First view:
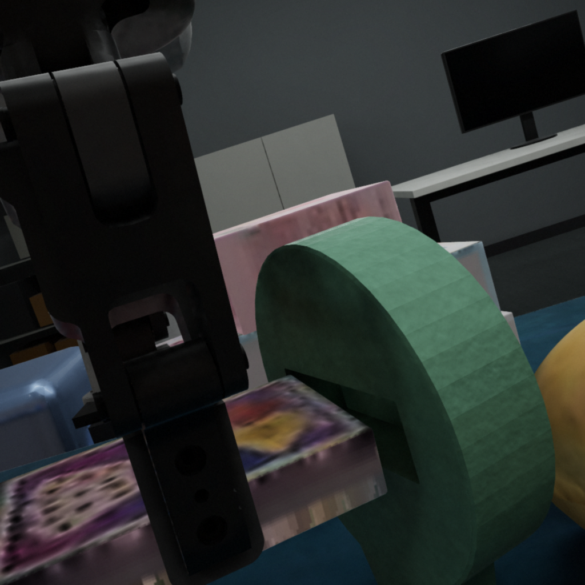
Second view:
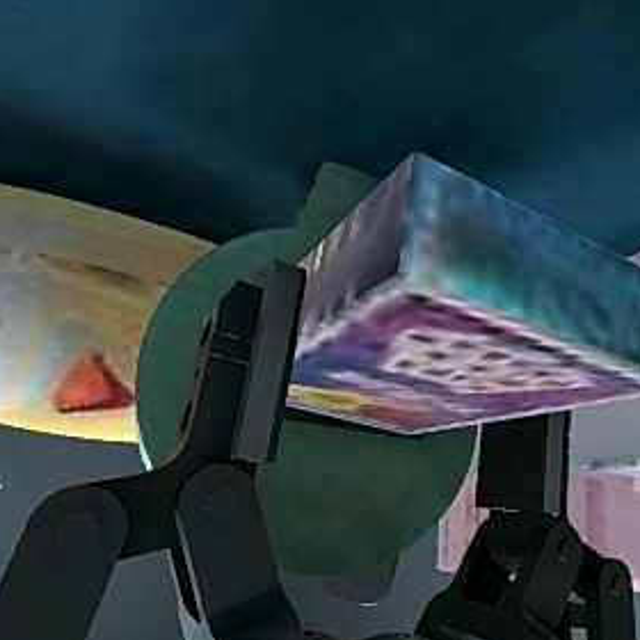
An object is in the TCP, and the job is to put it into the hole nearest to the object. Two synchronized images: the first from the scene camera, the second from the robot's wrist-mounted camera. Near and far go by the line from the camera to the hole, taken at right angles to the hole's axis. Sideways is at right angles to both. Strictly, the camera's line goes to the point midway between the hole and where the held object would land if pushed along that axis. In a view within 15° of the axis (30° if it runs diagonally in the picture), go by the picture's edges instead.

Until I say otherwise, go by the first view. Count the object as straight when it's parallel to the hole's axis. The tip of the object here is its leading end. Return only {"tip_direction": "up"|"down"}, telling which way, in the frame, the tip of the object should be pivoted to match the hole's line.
{"tip_direction": "up"}

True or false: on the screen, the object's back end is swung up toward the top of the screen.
True

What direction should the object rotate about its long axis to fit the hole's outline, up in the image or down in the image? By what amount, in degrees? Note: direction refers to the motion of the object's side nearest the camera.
Up, 2.6°

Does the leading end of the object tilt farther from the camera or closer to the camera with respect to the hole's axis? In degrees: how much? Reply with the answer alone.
Closer, 4.4°
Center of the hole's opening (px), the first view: (342, 417)
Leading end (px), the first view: (334, 423)
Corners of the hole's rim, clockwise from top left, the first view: (283, 367), (395, 401), (420, 485), (304, 429)
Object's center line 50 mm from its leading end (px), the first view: (171, 490)
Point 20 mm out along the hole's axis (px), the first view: (285, 447)
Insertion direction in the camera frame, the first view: [0.85, -0.34, 0.40]
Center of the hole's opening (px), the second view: (331, 388)
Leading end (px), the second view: (327, 386)
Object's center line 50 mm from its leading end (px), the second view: (420, 349)
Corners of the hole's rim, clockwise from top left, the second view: (226, 329), (428, 372), (424, 441), (213, 408)
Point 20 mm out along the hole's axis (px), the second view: (355, 373)
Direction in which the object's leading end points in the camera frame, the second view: [-0.52, 0.17, 0.84]
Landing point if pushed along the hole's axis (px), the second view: (323, 389)
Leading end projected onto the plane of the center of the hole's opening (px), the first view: (345, 417)

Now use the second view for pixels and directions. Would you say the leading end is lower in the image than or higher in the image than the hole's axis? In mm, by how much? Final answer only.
Lower, 0.3 mm

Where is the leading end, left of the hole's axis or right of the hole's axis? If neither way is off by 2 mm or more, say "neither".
Left
